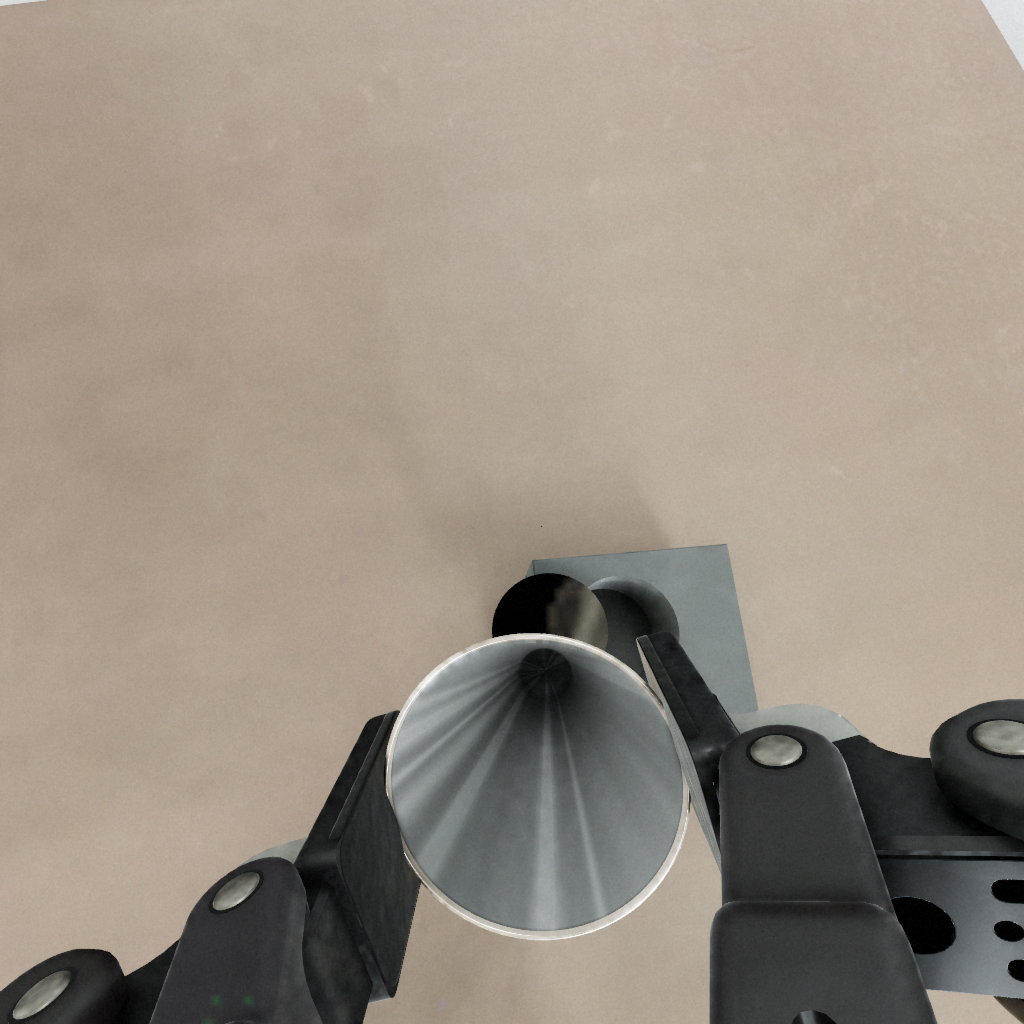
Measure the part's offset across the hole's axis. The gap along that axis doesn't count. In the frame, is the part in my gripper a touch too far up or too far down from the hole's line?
down
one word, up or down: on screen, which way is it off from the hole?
down
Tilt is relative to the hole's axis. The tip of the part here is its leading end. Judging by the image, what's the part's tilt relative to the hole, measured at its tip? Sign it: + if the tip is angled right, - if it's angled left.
7°
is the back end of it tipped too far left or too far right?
left
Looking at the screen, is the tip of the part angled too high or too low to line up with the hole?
Too high
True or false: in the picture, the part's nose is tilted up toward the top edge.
True
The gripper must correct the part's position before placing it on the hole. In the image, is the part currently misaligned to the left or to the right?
To the left
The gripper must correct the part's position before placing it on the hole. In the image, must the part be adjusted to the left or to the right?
To the right
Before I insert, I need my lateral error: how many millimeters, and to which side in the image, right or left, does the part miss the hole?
28.9 mm, left
